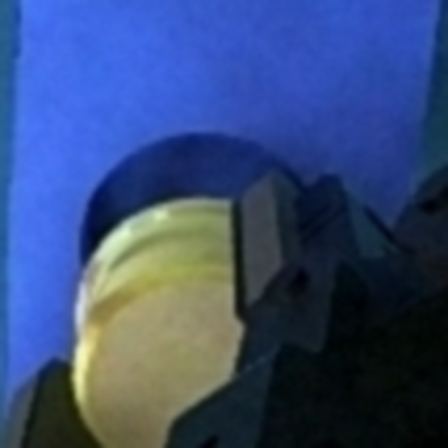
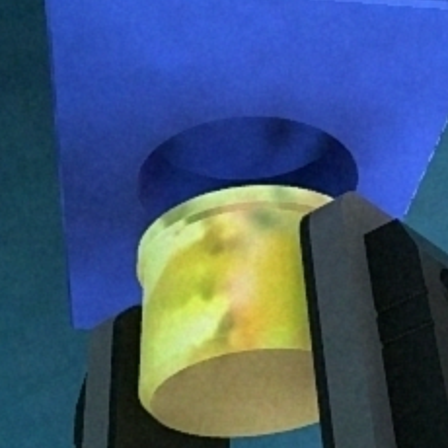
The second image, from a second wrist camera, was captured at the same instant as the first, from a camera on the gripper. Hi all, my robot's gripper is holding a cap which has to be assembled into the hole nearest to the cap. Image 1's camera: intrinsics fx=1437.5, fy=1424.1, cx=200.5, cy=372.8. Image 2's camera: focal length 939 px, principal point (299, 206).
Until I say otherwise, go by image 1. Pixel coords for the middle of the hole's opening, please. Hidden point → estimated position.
(200, 248)
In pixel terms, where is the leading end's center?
(199, 310)
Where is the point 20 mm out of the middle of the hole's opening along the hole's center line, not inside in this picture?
(200, 304)
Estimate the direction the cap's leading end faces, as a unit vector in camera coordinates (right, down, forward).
[0.01, -0.45, 0.89]
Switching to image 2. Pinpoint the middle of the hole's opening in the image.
(248, 187)
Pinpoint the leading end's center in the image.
(252, 249)
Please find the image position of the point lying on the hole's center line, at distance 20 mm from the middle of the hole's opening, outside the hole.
(253, 299)
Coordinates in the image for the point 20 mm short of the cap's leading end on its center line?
(260, 377)
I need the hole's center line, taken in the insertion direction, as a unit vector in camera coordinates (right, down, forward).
[-0.07, -0.82, 0.56]
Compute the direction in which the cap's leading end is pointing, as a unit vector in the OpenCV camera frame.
[-0.08, -0.82, 0.56]
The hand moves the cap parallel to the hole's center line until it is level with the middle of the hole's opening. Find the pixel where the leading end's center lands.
(249, 173)
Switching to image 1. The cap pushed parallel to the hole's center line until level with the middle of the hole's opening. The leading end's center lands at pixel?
(199, 271)
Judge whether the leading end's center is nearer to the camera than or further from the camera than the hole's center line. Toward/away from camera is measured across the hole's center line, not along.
Further
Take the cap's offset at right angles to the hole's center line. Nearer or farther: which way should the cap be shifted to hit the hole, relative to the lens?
Nearer
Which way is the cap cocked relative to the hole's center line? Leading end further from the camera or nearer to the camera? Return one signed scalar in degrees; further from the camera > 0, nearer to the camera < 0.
-0.2
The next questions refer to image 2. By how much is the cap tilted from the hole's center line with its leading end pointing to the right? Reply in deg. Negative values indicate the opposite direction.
-0.7
